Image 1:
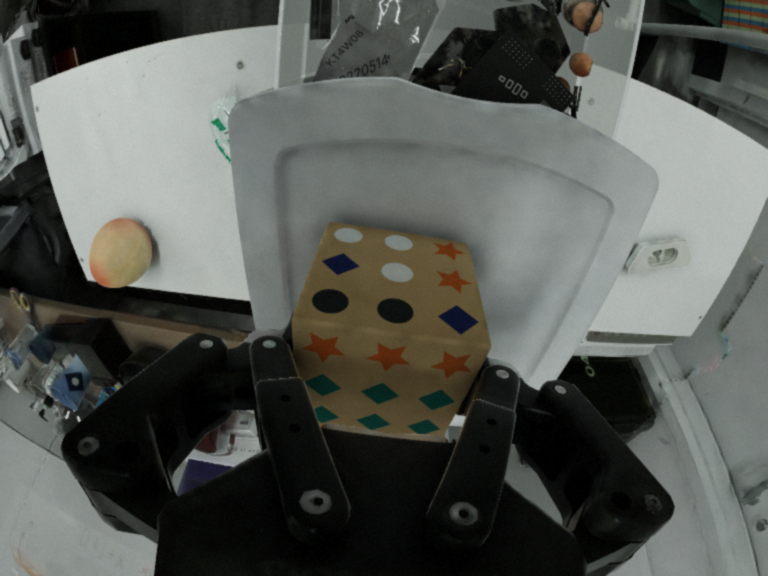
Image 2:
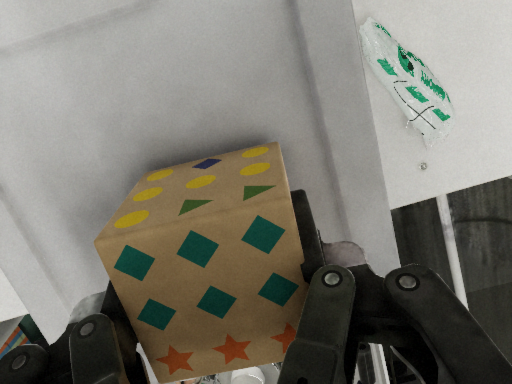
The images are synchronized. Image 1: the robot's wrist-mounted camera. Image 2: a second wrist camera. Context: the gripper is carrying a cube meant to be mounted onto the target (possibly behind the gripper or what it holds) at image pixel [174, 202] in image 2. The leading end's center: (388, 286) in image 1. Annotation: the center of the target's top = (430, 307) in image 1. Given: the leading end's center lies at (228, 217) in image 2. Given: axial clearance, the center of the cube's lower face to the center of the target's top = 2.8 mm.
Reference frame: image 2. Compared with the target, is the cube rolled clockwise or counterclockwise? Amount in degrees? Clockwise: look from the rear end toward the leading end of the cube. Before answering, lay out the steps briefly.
Across its leading end, its midline runs from (166, 231) to (293, 202)
Matched to the target, that would run from (167, 233) to (292, 200)
So it's rolled about 2° clockwise
Answer: 2° clockwise

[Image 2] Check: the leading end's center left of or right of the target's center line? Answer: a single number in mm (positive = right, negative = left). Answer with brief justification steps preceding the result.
Leading end at (228, 217), target at (174, 202)
Gap along the axis ≈ 2.8 mm
Pushed straight on, it lands at (228, 214)
Its miss has a component of 55.4 px right
Scale that way ≈ 2.28 px/mm
Offset = 55.4 / 2.28 = 24.3 mm
Answer: 24.3

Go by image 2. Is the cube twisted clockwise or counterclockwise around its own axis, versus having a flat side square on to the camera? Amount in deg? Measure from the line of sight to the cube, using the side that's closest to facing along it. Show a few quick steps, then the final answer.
Across its leading end, its midline runs from (166, 231) to (293, 202)
Square to the camera, that would run from (162, 208) to (293, 226)
So it's rolled about 23° counterclockwise
Answer: 23° counterclockwise

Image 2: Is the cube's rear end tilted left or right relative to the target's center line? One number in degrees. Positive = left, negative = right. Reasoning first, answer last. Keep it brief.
Leading end at (228, 217)
50 mm back along its center line: (218, 286)
If it were straight, that would be at (219, 287)
The difference has a component of 1.1 px left
At about 3.1 px/mm, that's 1.1 / 3.1 = 0.4 mm
Its rear end leans asin(0.4 / 50) = 0° that way
Answer: 0
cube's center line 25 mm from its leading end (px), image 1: (385, 325)
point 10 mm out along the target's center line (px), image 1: (430, 322)
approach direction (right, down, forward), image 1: [0.06, -0.61, 0.79]
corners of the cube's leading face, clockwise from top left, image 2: (143, 172), (278, 139), (306, 258), (186, 283)
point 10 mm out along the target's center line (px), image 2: (170, 212)
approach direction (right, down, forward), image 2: [-0.01, -0.39, 0.92]
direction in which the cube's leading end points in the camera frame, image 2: [0.00, -0.39, 0.92]
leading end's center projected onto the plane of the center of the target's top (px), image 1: (389, 282)

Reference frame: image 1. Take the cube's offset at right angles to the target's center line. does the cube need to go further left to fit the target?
no

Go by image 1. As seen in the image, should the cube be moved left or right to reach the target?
Right
